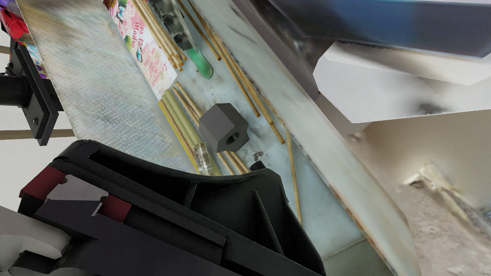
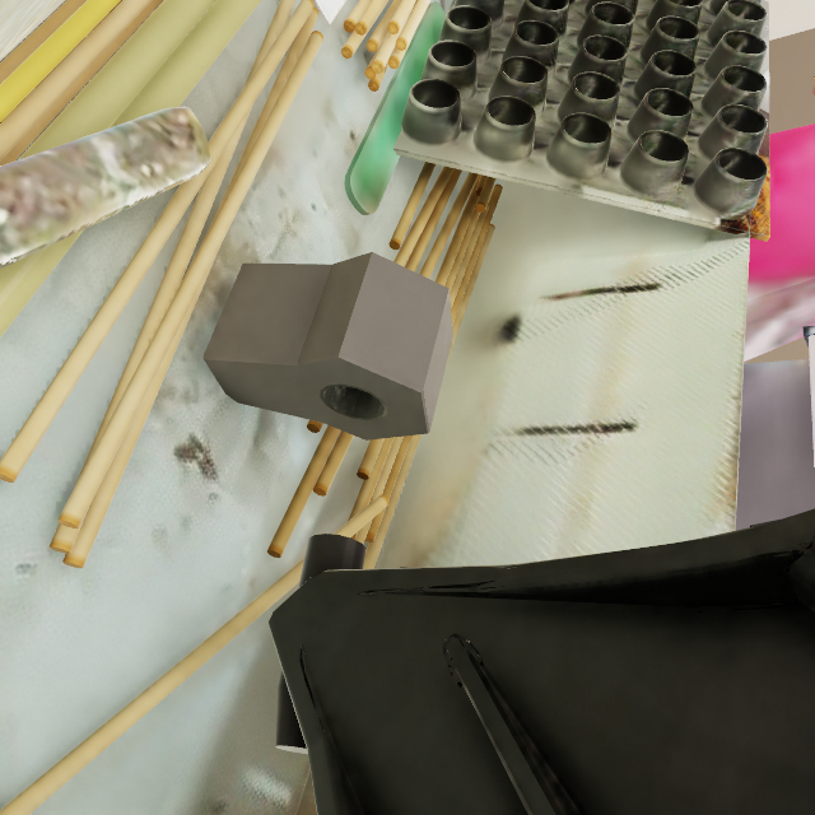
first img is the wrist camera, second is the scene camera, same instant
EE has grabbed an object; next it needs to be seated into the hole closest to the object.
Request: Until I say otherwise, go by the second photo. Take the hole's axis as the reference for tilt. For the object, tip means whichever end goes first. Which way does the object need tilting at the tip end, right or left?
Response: Right
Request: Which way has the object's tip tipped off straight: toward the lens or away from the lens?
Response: Away from the lens, by 5°.
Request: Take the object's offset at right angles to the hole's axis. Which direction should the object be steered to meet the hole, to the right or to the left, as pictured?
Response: It should be steered to the left.
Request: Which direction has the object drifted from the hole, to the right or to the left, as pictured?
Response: It has drifted to the right.
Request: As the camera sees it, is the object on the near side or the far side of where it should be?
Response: the near side
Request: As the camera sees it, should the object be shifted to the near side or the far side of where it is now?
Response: the far side
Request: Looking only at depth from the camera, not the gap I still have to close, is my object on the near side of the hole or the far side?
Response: It's on the near side.
